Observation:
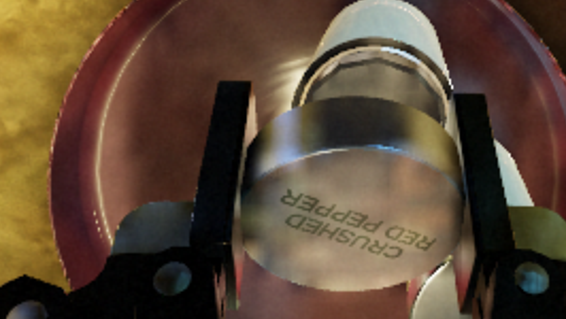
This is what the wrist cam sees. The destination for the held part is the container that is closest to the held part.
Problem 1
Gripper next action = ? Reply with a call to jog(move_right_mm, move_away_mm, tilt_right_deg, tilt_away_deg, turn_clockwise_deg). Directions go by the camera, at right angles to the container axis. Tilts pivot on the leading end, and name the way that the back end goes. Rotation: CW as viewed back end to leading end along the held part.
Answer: jog(3.2, 1.4, -6, -27, 0)
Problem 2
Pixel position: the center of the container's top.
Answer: (373, 132)
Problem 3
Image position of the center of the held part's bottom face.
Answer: (353, 174)
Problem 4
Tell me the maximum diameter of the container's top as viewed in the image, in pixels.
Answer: 154
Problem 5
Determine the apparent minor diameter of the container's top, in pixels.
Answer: 145
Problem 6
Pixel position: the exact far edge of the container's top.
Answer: (364, 204)
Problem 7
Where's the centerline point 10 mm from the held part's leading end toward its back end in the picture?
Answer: (353, 216)
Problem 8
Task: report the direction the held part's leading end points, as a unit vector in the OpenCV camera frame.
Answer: [-0.06, -0.61, 0.79]
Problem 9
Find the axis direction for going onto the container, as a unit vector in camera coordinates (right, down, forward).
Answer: [-0.01, -0.17, 0.99]
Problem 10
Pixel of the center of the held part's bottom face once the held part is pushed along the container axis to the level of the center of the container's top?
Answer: (360, 125)
